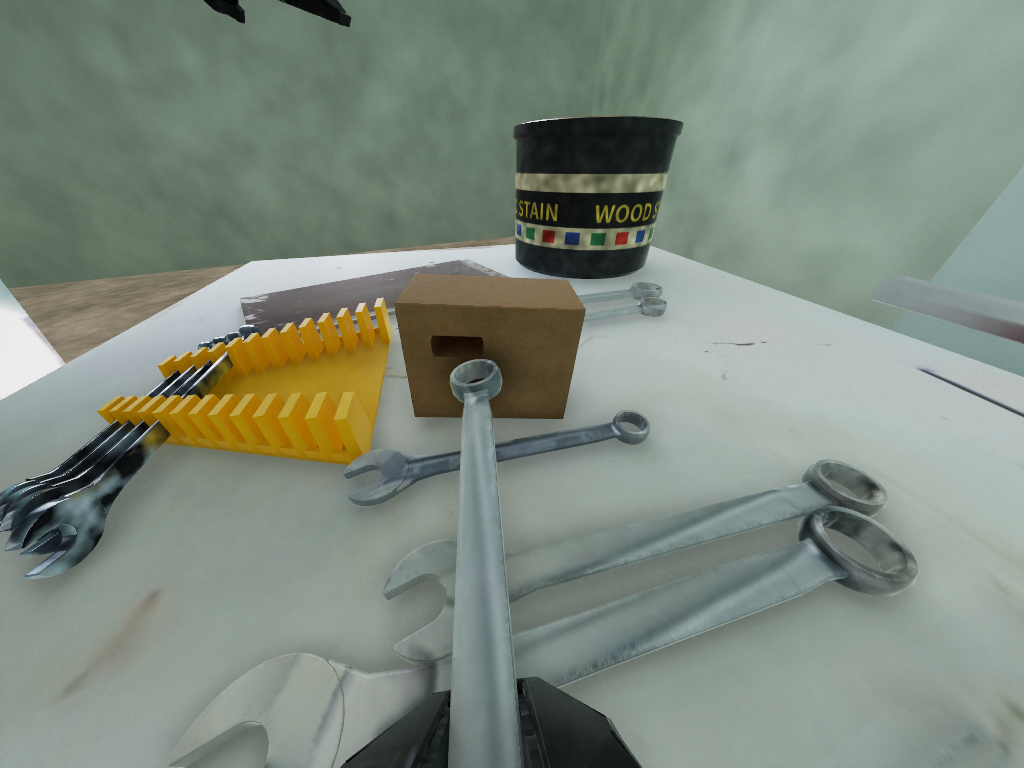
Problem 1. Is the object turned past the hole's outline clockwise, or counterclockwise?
counterclockwise

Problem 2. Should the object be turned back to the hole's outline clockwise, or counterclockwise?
clockwise

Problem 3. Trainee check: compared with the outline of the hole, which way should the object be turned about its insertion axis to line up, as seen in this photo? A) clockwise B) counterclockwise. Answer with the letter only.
A

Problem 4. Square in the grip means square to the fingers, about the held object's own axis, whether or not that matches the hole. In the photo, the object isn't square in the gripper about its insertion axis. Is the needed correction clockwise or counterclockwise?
Clockwise

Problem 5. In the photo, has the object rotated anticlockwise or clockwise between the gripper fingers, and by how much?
It has rotated 9° anticlockwise between the fingers.

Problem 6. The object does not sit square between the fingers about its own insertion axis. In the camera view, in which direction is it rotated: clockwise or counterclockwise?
Counterclockwise

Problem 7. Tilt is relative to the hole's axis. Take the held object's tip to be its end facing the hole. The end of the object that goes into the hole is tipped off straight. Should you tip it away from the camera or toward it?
toward

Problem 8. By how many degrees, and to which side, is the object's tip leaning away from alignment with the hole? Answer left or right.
4 degrees, left

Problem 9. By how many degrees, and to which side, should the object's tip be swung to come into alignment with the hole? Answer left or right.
4 degrees, right

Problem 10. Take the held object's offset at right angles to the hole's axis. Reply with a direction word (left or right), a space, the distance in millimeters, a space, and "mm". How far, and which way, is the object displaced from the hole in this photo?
right 7.9 mm

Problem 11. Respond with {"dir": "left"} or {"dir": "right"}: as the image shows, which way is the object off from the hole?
{"dir": "right"}

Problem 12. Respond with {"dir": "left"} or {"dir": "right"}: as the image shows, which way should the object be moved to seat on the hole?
{"dir": "left"}

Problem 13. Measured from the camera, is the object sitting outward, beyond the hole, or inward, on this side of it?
Outward

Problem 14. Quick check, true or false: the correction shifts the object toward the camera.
True

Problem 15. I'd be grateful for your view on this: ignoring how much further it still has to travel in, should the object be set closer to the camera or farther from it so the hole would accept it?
closer
